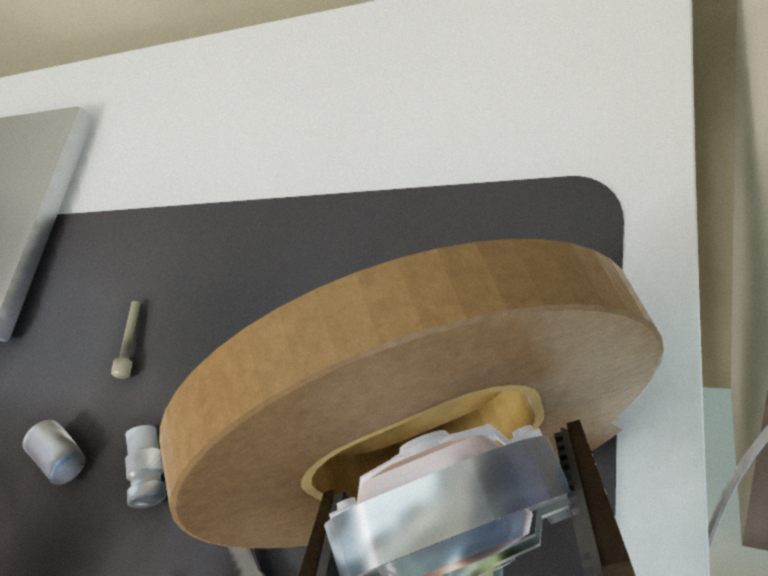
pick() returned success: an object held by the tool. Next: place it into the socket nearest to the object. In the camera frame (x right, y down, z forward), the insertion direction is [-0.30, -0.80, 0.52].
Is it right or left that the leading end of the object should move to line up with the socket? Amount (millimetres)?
right, 0.1 mm
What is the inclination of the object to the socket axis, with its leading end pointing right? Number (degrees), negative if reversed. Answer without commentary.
-1.1
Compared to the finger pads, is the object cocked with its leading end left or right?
left
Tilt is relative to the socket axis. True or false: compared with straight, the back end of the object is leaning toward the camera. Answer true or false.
false
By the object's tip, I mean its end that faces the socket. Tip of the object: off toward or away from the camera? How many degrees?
Toward, 10.2°
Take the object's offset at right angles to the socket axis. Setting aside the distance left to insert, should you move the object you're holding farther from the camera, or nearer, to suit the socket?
Farther
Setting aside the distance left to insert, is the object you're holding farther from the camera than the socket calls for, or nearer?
Nearer
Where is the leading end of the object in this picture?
(422, 439)
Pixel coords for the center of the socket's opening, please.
(427, 451)
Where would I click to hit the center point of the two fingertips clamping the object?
(454, 476)
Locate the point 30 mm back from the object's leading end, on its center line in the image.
(465, 552)
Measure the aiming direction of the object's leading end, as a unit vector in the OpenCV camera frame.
[-0.34, -0.87, 0.36]
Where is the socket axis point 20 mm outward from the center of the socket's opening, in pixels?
(452, 519)
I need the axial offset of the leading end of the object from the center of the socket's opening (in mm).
1.6 mm
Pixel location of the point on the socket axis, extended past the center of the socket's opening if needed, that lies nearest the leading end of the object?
(429, 457)
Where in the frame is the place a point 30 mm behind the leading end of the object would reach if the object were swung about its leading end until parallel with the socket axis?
(462, 551)
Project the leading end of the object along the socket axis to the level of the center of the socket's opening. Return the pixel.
(420, 434)
